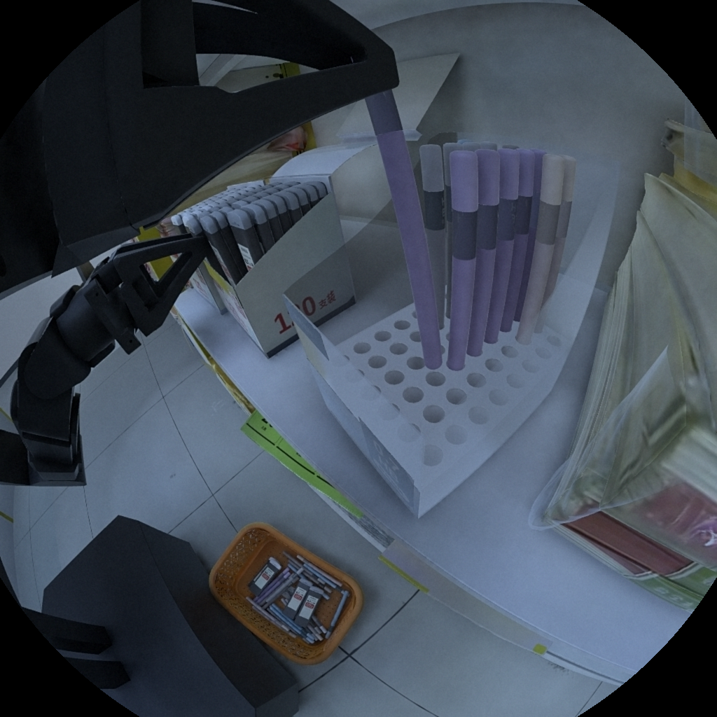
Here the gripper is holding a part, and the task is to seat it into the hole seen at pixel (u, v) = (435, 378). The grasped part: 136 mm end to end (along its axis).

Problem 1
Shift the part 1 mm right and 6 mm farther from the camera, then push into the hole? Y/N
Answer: No. That move goes the wrong way. Swing the part's upper end 6 deg right and 3 deg closer to the camera, pivoting on its bottom. Shift the part 1 mm right and 6 mm closer to the camera. Then push it straight in.
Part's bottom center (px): (433, 364)
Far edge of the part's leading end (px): (433, 358)
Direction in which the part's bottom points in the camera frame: [0.26, 0.73, 0.64]

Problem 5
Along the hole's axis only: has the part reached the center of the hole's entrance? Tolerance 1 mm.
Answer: No
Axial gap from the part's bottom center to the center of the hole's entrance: 3 mm
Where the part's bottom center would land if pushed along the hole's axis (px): (433, 369)
